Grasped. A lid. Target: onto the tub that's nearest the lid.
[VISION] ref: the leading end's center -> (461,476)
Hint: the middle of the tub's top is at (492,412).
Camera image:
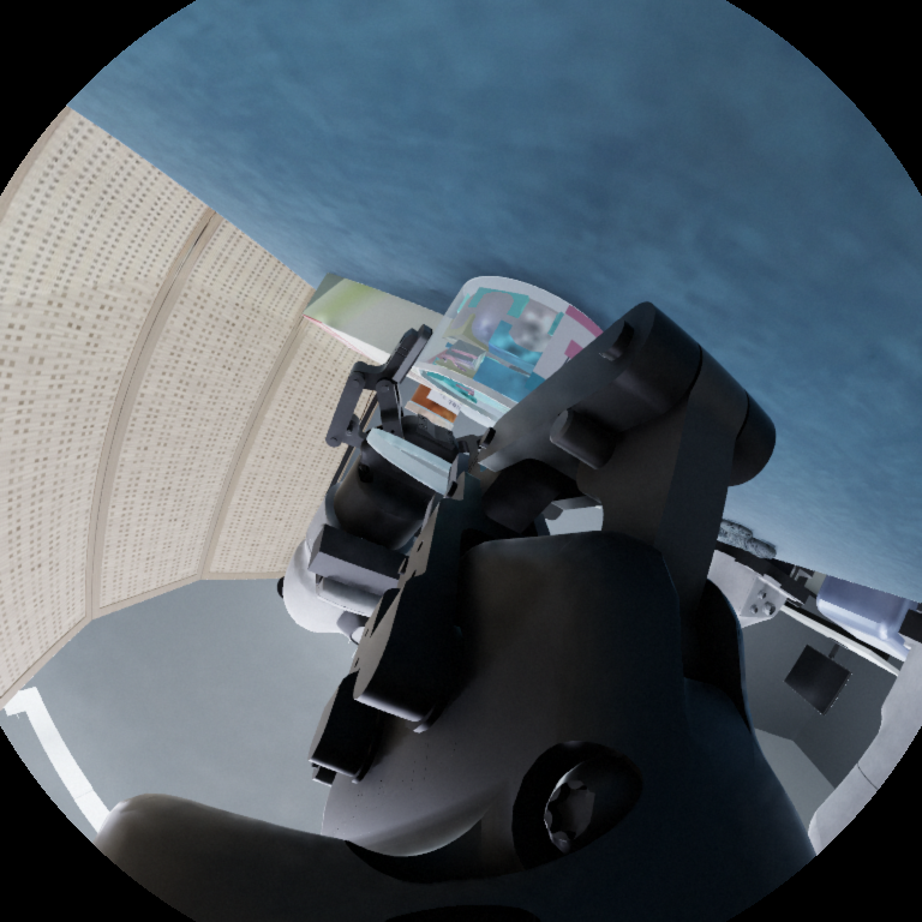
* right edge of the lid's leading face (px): (547,523)
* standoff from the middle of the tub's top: 37.2 mm
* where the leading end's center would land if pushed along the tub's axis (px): (496,411)
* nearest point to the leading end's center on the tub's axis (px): (459,472)

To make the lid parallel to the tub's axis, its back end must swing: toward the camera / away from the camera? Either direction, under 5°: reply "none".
none

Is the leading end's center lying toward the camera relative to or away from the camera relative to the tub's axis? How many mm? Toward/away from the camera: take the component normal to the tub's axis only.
Can't tell exactly from this view: probably between 22.0 mm toward and 2.0 mm away. A closer look or another angle would help.

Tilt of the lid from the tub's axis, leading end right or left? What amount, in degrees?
0°
